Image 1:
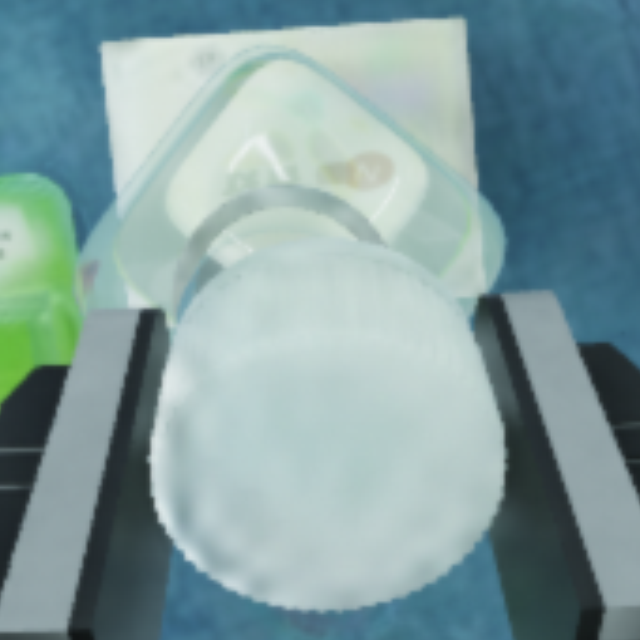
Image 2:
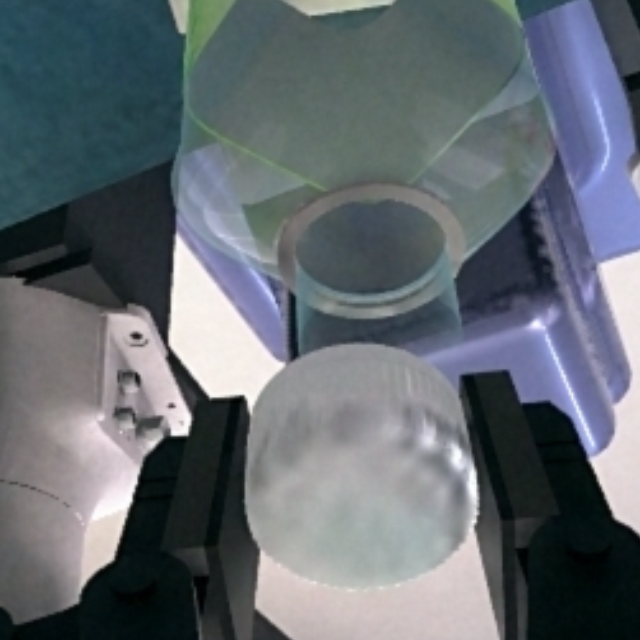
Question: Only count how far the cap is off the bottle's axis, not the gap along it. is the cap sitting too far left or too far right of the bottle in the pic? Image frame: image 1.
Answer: too far right

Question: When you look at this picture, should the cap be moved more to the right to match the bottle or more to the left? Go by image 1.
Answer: left

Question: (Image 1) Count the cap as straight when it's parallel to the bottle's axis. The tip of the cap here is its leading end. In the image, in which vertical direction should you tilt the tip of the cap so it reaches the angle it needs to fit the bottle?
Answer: Down

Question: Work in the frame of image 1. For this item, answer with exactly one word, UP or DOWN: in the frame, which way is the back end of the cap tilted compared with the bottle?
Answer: DOWN
